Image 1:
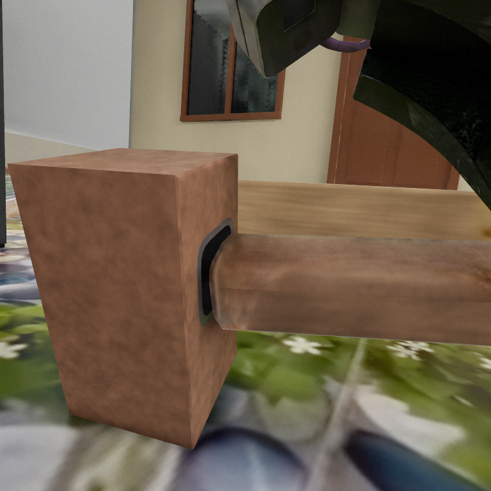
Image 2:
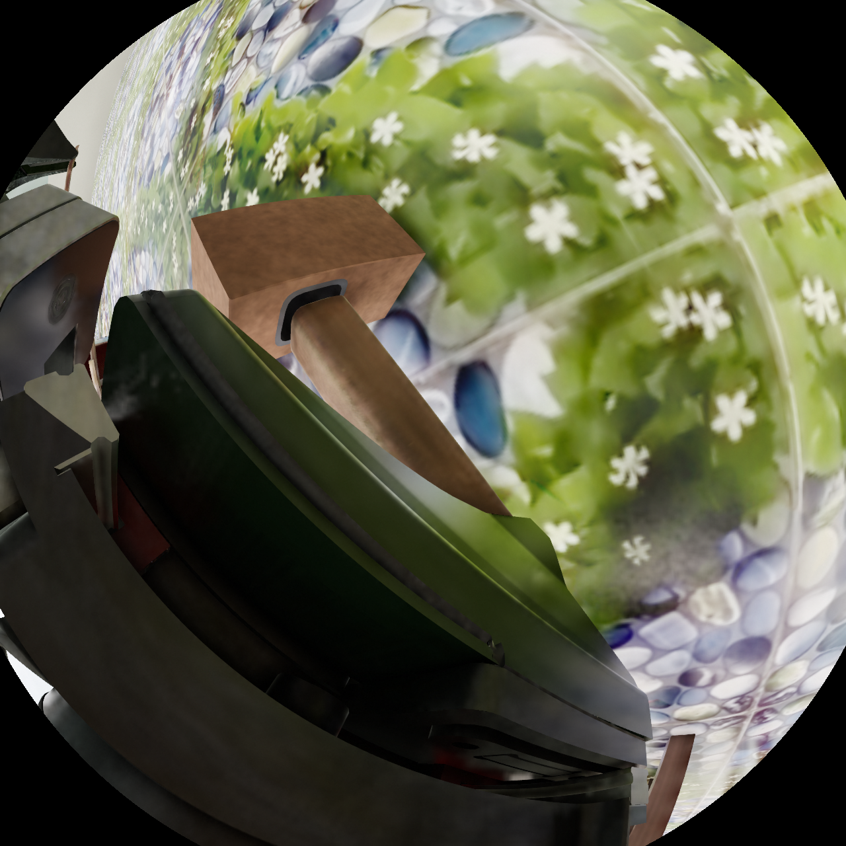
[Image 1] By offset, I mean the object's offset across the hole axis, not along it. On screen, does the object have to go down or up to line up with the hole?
Up
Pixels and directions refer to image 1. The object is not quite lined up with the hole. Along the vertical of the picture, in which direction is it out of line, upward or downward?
Downward
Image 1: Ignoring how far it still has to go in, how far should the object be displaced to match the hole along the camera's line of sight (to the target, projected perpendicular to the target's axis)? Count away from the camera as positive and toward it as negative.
+2 mm
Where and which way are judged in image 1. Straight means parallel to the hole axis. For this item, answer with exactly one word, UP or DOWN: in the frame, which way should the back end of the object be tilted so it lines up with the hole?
DOWN
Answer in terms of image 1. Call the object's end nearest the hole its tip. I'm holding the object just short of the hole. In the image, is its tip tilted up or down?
Down
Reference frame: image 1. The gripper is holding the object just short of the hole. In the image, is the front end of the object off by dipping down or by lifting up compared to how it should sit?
down
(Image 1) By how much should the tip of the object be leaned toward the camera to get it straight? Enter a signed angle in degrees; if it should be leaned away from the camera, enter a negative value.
-4°
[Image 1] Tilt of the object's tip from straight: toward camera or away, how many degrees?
Toward, 4°
